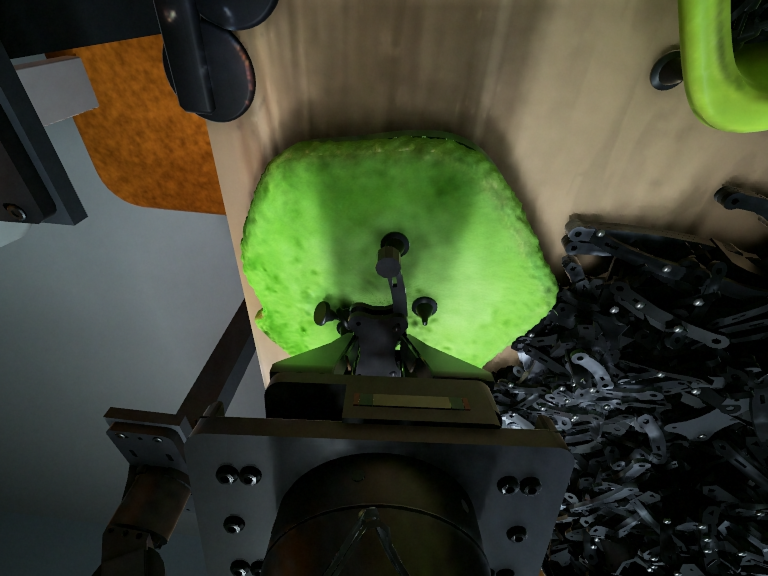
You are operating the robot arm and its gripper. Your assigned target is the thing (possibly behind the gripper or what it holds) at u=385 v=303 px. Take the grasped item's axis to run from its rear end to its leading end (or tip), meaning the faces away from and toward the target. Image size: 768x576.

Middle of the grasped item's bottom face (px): (377, 338)
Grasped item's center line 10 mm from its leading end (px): (377, 352)
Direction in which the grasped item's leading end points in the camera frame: [0.01, -0.62, 0.79]
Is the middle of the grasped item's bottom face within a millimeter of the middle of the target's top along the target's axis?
No
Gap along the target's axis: 36.9 mm
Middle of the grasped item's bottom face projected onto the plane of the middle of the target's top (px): (384, 293)
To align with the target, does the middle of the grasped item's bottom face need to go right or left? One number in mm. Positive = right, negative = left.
1.5
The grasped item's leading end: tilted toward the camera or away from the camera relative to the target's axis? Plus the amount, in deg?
Away, 0.9°
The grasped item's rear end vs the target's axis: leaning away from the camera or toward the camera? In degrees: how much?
Toward, 0.9°
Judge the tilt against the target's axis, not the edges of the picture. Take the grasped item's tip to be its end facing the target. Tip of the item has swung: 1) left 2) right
1
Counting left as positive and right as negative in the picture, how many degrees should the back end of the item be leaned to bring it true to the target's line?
4.4°
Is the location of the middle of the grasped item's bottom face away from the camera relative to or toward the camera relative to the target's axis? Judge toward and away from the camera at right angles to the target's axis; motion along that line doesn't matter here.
Toward
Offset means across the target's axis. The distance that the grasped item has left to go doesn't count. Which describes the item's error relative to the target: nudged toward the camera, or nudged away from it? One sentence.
It's nudged toward the camera.
